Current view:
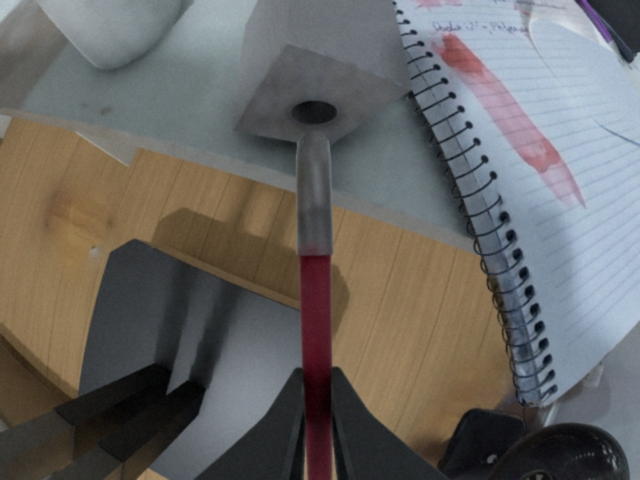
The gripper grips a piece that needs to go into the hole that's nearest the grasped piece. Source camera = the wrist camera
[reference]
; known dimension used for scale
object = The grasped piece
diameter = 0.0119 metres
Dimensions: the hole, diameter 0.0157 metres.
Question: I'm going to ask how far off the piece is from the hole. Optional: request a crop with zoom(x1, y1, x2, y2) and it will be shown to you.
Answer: zoom(230, 80, 400, 250)
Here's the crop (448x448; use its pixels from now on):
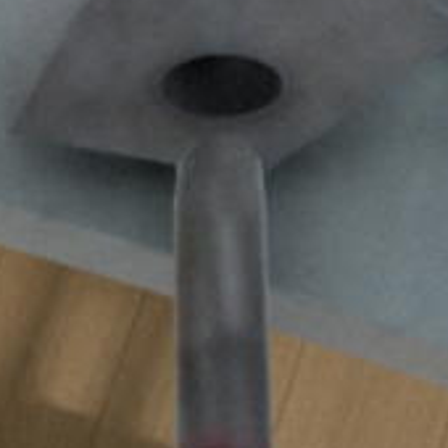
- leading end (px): (218, 137)
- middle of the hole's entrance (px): (221, 87)
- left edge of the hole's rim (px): (160, 89)
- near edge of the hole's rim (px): (220, 54)
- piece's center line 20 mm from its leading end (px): (221, 291)
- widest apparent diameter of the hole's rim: 122 px
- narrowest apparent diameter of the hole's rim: 62 px
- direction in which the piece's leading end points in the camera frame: [-0.02, -1.00, -0.01]
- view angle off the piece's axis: 70°
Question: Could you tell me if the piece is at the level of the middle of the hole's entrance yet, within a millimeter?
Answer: no
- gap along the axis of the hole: 7.2 mm
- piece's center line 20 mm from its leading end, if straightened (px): (221, 285)
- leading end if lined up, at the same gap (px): (222, 135)
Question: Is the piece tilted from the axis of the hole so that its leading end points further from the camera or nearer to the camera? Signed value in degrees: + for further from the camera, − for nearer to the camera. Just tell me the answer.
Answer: -8
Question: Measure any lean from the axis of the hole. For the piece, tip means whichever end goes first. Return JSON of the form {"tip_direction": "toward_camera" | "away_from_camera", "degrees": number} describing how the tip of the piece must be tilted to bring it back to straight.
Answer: {"tip_direction": "away_from_camera", "degrees": 8}
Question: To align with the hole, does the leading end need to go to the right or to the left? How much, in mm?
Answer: 0.4 mm right
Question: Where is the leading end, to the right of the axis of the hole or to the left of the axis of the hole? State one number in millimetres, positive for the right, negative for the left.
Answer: -0.4
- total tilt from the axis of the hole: 8°
